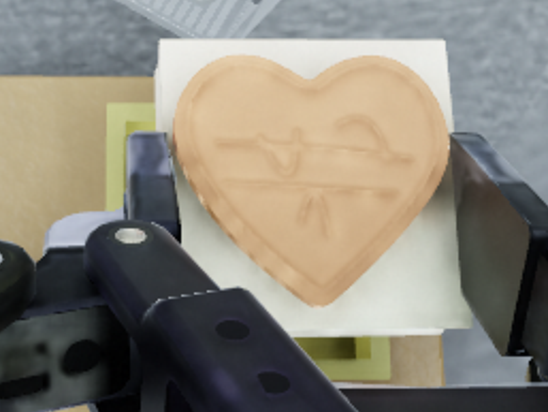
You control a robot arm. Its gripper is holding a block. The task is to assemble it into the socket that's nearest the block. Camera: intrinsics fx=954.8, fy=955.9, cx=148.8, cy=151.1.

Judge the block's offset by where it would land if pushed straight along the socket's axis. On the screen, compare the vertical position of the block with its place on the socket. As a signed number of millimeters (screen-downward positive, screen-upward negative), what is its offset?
-3 mm
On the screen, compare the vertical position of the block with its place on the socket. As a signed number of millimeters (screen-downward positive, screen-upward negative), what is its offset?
-3 mm
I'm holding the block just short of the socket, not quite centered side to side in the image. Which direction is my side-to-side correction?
Leftward.
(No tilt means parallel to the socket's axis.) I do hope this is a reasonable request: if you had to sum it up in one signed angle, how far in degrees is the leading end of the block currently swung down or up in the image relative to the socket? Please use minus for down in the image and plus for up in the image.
-2°
